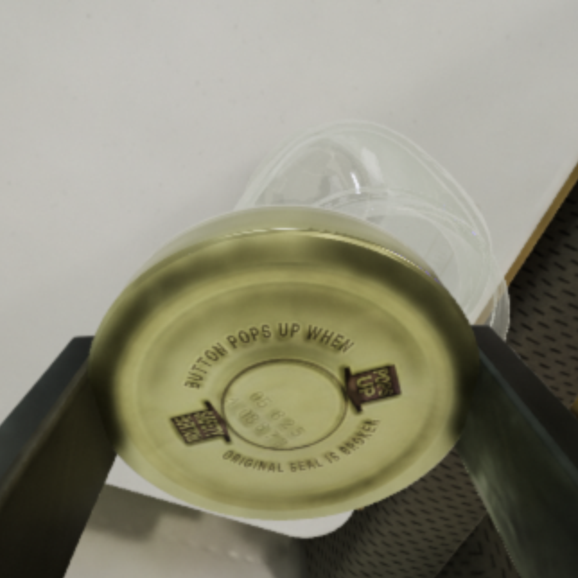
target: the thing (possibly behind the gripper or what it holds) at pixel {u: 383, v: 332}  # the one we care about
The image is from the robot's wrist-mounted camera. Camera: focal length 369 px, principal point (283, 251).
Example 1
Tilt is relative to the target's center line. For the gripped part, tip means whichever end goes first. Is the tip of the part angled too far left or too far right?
Too far right
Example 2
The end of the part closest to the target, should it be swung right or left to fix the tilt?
It should be swung left.
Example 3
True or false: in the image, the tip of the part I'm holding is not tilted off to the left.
True
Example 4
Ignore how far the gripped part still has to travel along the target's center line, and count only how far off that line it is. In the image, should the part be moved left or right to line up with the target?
Right
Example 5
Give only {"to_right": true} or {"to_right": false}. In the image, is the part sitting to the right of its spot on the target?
{"to_right": false}
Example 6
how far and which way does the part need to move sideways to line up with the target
21.5 mm right
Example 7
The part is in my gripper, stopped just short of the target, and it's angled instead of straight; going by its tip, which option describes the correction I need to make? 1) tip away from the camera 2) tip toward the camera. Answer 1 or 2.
1
